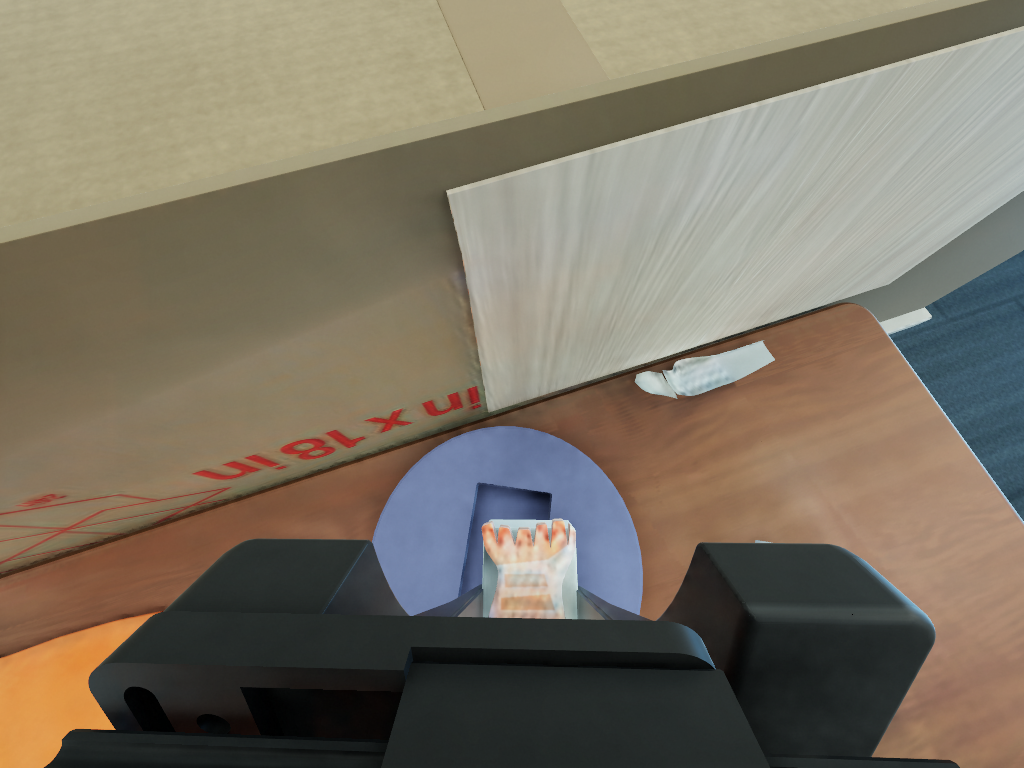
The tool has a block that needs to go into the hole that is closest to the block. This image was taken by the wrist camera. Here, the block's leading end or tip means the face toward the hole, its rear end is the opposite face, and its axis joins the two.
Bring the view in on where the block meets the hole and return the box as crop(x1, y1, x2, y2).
crop(340, 398, 710, 768)
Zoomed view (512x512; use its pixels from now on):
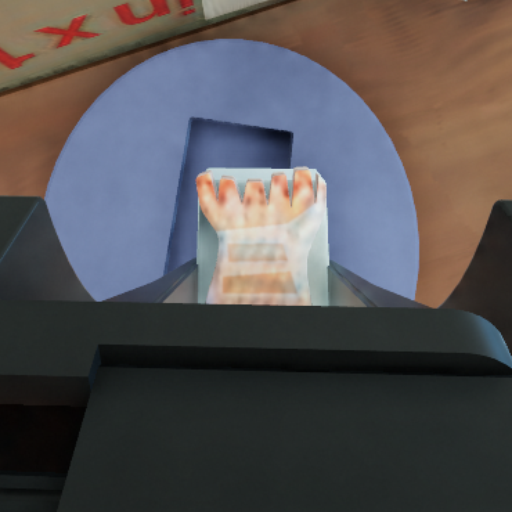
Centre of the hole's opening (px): (227, 226)
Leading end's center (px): (262, 281)
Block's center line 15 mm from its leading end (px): (262, 302)
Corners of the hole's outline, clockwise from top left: (189, 116), (293, 131), (271, 353), (153, 332)
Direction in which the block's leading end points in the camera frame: [0.04, 0.23, 0.97]
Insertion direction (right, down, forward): [0.01, 0.31, 0.95]
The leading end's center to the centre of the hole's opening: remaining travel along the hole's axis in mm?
Can't tell exactly from nearly end-on: roughly 14 to 34 mm. A side view would help.
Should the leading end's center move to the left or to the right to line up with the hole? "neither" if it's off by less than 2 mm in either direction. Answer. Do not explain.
Left
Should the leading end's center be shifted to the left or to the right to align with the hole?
Left
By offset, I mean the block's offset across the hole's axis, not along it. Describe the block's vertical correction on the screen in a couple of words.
Move it up
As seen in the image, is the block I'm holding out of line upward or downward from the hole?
downward
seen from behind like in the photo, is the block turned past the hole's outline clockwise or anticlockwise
anticlockwise
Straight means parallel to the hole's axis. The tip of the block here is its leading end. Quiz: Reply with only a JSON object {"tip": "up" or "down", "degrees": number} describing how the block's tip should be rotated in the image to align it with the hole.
{"tip": "down", "degrees": 5}
